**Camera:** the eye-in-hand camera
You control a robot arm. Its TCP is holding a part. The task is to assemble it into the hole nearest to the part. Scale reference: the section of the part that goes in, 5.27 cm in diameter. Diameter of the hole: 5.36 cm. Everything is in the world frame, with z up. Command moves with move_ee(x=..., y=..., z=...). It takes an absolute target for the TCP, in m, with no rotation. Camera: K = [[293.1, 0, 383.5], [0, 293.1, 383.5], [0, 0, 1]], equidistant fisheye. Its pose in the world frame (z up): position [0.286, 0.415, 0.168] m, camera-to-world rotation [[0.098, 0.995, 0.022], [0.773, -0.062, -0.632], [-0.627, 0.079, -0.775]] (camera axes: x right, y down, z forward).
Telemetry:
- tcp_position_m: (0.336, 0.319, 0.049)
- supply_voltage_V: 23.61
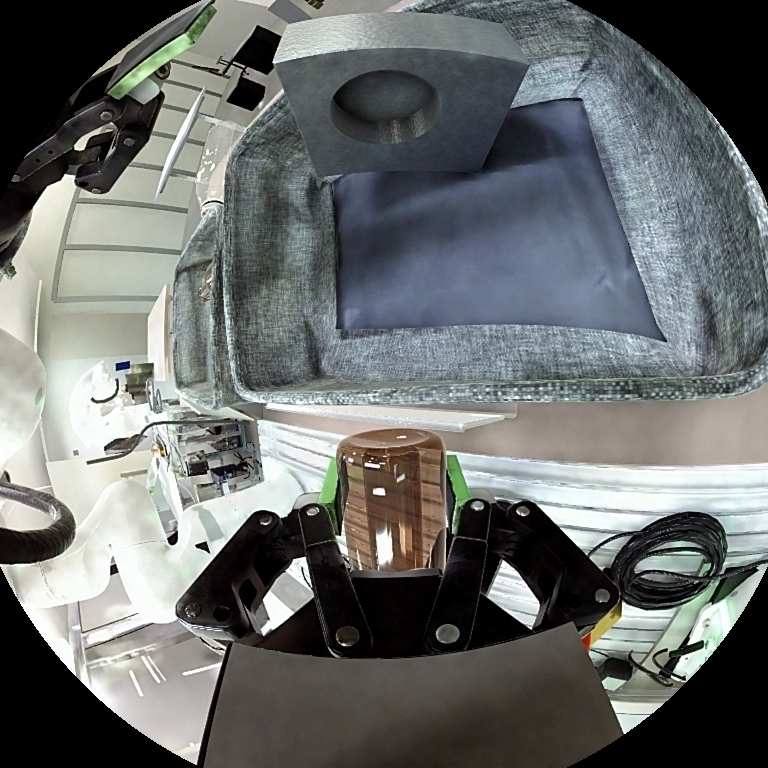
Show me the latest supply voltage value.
23.61 V
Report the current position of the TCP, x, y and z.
(0.336, 0.319, 0.049)
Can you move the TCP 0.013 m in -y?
move_ee(x=0.336, y=0.306, z=0.049)
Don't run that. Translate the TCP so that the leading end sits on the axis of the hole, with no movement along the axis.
move_ee(x=0.337, y=0.343, z=0.068)
